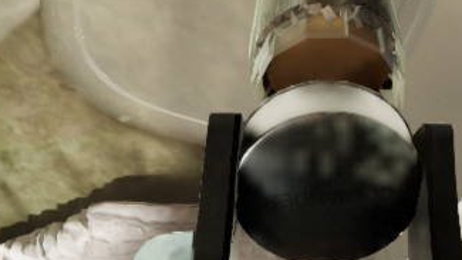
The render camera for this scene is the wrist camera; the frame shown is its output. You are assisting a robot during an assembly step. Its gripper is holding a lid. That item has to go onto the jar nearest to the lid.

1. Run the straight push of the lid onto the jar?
Not yet. Swing the lid's rear end 9 degrees farther from the camera, pivoting on its leading end. Shift the lid 1.5 mm right and 12.9 mm closer to the camera. Then guide it straight on.
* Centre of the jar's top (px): (328, 99)
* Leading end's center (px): (325, 160)
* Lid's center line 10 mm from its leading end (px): (327, 184)
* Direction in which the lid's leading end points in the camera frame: [-0.08, -0.51, 0.86]
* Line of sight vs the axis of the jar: 37 degrees
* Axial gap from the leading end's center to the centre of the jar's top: 7.9 mm
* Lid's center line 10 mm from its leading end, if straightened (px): (326, 189)
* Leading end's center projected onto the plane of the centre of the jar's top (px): (324, 139)
